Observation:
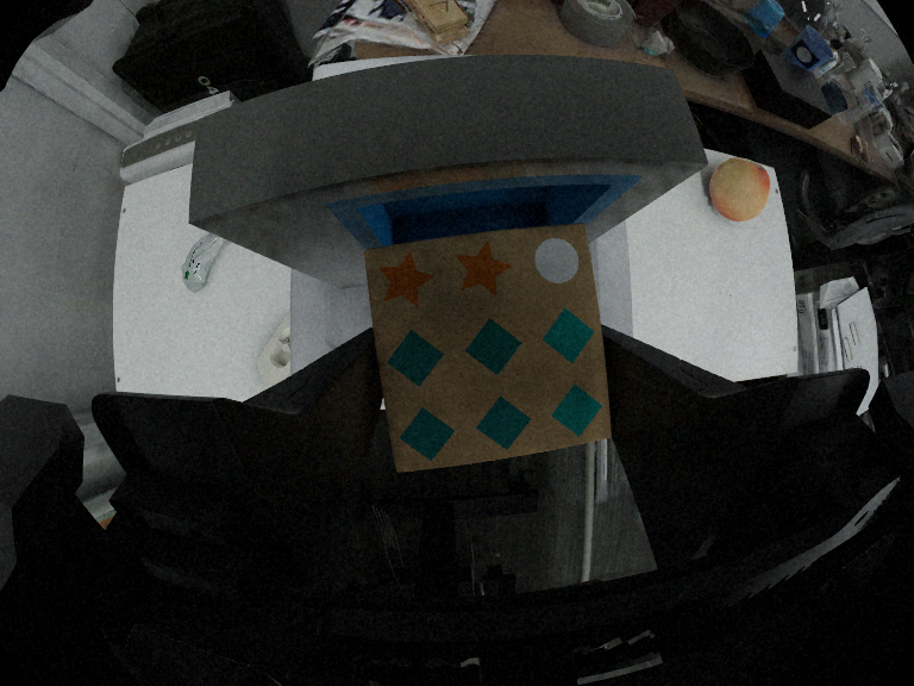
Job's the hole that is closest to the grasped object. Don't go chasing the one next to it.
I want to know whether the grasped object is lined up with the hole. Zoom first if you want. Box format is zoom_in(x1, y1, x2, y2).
zoom_in(250, 20, 730, 500)
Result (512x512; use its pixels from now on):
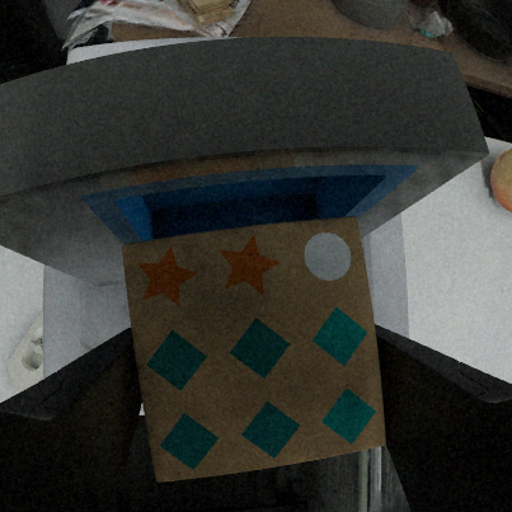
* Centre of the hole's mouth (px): (245, 221)
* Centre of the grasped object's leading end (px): (236, 250)
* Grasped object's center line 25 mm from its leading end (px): (247, 331)
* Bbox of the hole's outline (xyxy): [112, 174, 390, 257]
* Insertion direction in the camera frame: [-0.13, -0.99, -0.02]
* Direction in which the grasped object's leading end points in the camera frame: [-0.13, -0.99, -0.02]
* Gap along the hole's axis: 5.2 mm
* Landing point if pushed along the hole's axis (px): (233, 233)
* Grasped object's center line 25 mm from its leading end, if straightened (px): (247, 331)
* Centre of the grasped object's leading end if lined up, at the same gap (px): (248, 239)

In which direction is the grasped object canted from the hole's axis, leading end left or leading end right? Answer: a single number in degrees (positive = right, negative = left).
0

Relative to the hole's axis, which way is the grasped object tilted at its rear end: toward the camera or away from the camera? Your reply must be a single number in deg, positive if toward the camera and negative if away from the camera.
0

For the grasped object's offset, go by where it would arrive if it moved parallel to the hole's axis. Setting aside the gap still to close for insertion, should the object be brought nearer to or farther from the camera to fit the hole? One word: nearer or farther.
nearer

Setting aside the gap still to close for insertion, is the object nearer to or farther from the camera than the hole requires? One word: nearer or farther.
farther

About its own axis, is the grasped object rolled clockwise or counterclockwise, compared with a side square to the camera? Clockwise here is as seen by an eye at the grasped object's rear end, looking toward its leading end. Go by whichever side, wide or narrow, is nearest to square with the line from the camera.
Clockwise
